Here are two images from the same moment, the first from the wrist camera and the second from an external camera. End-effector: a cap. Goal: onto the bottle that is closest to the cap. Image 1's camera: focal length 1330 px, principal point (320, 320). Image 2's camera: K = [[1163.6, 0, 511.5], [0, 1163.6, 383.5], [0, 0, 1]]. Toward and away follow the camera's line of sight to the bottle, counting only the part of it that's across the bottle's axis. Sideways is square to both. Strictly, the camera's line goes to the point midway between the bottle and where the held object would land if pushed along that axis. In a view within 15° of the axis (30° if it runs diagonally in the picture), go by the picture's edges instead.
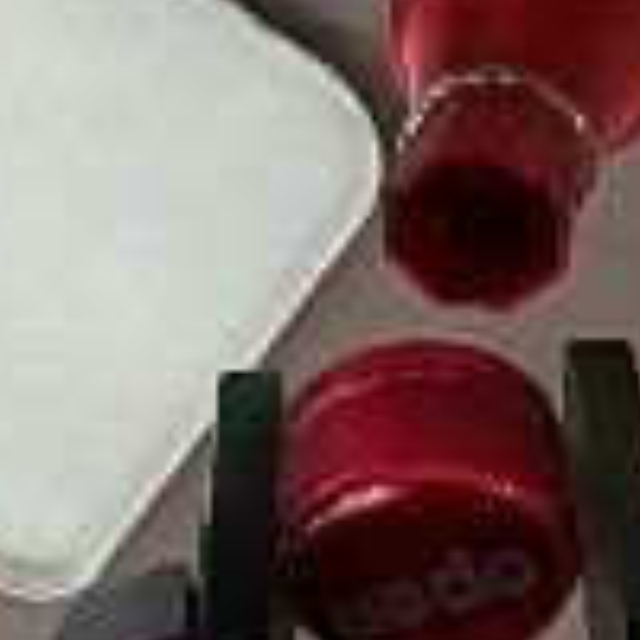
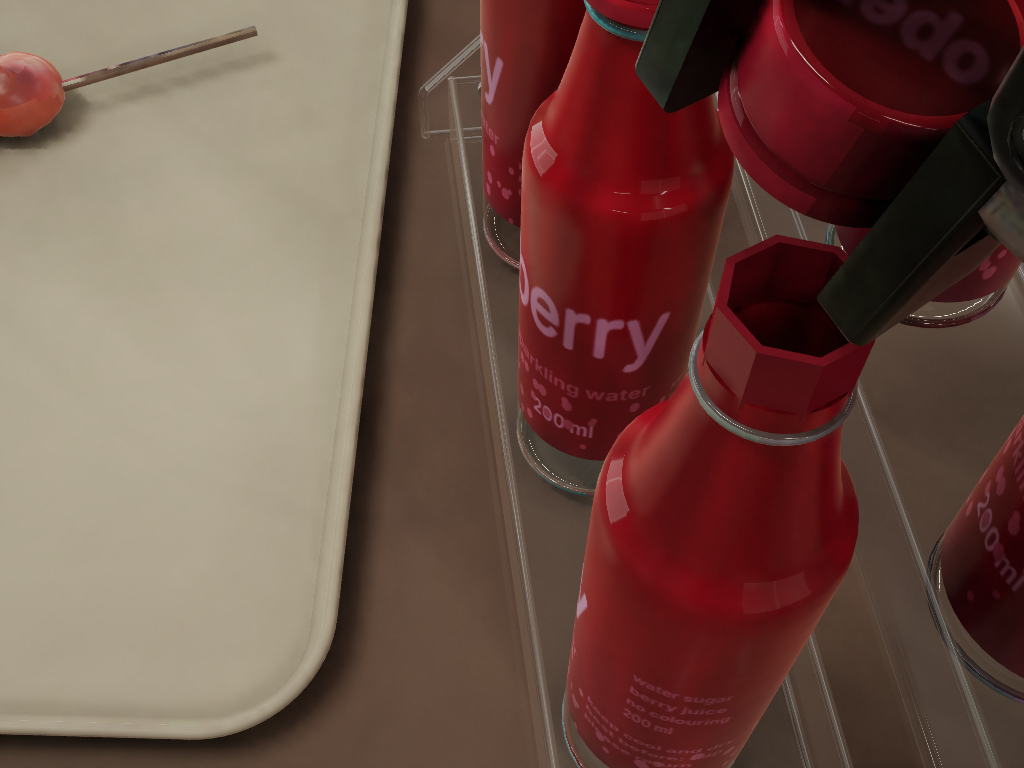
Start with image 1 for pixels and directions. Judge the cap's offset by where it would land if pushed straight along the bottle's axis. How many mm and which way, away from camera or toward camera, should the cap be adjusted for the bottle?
4 mm toward the camera.
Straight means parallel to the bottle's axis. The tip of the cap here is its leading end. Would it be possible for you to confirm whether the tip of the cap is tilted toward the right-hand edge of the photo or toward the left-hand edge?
It is tilted toward the left-hand edge.
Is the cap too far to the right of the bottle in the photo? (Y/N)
Y
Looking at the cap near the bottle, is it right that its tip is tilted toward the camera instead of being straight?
No
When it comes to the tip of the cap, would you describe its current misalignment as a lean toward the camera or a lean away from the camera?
Away
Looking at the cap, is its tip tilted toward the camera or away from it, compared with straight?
away
